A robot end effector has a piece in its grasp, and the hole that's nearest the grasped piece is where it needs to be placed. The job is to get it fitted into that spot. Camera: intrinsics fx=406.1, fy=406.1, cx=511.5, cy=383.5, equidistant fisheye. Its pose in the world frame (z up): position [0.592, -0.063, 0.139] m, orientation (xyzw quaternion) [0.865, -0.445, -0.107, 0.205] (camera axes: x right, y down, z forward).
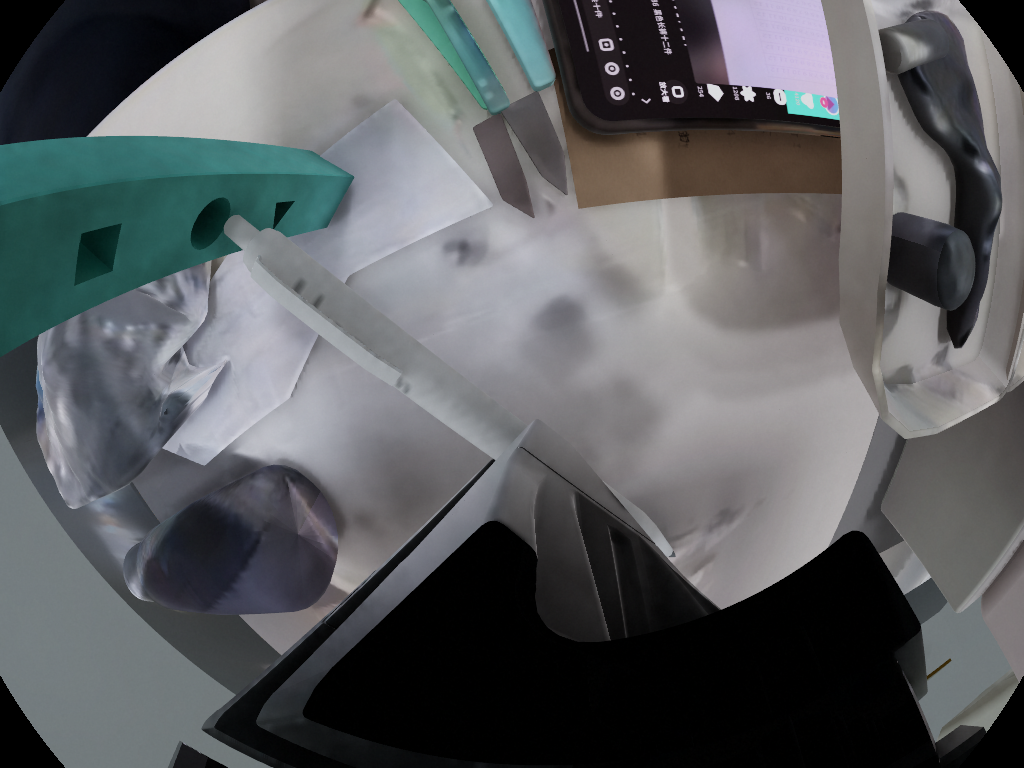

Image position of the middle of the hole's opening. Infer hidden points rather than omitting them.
[210, 223]

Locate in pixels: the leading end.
[230, 223]

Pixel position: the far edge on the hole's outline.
[222, 231]

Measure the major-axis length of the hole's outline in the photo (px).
59 px

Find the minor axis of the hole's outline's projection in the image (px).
28 px

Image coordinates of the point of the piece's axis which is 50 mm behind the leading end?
[407, 363]

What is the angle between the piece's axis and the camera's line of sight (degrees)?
61 degrees

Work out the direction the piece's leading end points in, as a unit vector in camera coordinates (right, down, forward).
[-0.76, -0.59, -0.28]

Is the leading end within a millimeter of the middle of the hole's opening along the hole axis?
yes

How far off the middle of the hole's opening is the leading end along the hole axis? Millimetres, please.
0.7 mm

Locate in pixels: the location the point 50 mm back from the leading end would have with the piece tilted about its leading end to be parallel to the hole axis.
[420, 345]

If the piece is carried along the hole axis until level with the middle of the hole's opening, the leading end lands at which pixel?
[228, 221]

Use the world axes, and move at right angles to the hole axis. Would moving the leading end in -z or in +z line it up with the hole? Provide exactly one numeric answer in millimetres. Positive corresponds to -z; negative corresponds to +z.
-6.3

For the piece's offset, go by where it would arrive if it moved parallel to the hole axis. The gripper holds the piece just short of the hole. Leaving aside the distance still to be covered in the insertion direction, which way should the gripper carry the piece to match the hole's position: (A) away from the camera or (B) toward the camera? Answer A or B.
B

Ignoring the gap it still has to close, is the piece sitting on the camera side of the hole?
No

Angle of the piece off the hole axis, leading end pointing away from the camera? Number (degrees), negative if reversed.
-1

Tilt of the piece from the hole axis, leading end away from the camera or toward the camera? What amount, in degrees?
toward, 1 degree

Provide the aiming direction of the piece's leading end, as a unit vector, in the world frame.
[0.09, 1.00, -0.02]

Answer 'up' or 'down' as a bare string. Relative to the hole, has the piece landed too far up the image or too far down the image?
up

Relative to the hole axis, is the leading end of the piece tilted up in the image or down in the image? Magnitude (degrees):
up, 5 degrees

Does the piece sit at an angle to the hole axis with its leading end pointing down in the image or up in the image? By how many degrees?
up, 5 degrees

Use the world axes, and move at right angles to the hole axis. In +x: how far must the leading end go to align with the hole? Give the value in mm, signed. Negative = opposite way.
+0.4

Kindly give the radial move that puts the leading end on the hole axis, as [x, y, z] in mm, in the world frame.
[0.4, 0.0, 6.3]
